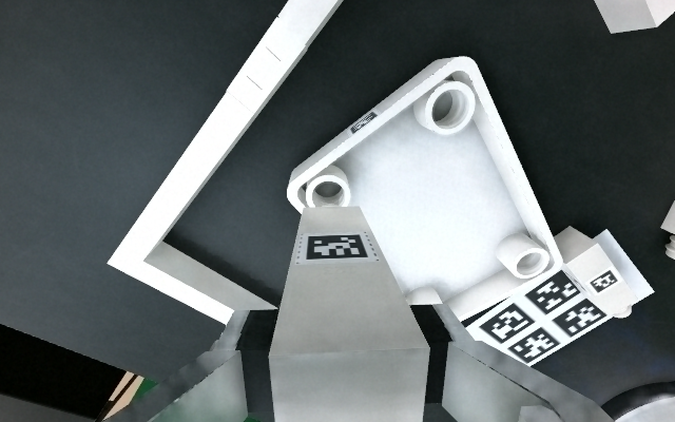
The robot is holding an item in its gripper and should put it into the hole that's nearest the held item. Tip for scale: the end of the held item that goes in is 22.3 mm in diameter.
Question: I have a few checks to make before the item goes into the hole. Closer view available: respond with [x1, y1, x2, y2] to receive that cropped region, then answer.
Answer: [230, 160, 400, 330]
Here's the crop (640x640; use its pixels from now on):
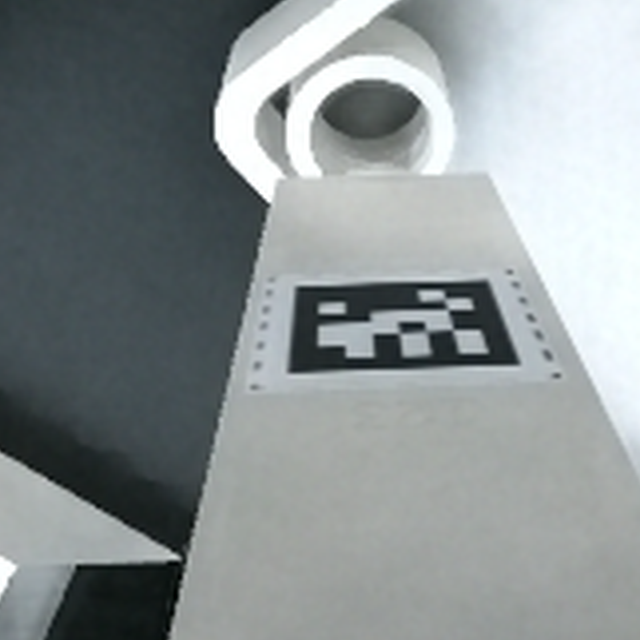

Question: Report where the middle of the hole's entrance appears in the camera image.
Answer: [372, 137]

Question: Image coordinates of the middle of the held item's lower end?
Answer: [379, 219]

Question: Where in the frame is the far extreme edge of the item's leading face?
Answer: [383, 275]

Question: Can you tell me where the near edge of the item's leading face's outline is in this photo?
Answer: [374, 161]

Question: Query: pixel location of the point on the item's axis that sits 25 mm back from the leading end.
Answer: [384, 272]

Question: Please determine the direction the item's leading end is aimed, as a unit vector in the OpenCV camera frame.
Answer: [-0.06, -0.28, 0.96]

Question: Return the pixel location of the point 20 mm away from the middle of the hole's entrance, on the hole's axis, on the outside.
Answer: [375, 183]

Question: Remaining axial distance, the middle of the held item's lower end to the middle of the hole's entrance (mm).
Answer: 30.4 mm

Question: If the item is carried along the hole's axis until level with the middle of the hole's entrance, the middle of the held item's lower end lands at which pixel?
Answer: [373, 146]

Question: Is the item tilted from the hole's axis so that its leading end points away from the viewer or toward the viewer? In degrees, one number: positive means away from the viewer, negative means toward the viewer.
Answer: 9.9

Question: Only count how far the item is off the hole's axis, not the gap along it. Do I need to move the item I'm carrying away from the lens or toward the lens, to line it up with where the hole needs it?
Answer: I need to move it toward the lens.

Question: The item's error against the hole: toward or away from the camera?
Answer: Away

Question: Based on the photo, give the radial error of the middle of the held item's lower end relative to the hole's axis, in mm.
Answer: 1.8
